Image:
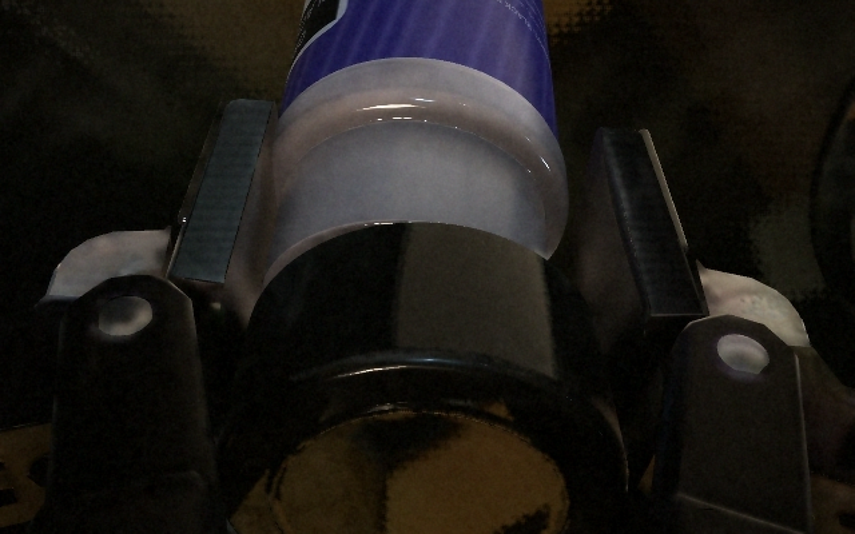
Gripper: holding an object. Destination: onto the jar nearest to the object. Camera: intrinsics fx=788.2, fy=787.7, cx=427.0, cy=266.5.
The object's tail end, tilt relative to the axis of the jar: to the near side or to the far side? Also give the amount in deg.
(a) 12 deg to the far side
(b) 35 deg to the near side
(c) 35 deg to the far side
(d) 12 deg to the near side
d
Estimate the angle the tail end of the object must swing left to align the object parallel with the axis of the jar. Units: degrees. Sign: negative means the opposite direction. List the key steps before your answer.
Leading end at (422, 364)
20 mm back along its center line: (419, 500)
If it were straight, that would be at (415, 519)
The difference has a component of 2.4 px right
At about 9.28 px/mm, that's 2.4 / 9.28 = 0.3 mm
Its tail end leans asin(0.3 / 20) = 1° that way, so its leading end points left
So: +1
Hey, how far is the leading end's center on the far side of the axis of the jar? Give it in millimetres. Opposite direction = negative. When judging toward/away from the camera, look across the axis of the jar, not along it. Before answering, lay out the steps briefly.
Leading end at (422, 364), jar at (405, 322)
Gap along the axis ≈ 6.4 mm
Pushed straight on, it lands at (424, 322)
Its miss has a component of 0.6 px to the near side
Scale that way ≈ 4.43 px/mm
Offset = 0.6 / 4.43 = 0.1 mm
So: -0.1
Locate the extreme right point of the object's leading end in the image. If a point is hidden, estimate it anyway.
(598, 372)
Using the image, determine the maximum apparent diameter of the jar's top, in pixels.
292 px
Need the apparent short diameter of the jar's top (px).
171 px
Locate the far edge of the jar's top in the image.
(402, 396)
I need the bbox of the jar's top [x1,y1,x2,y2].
[260, 224, 551, 396]
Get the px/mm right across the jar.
7.6
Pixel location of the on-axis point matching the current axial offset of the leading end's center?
(402, 363)
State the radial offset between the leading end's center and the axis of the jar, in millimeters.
2.6 mm
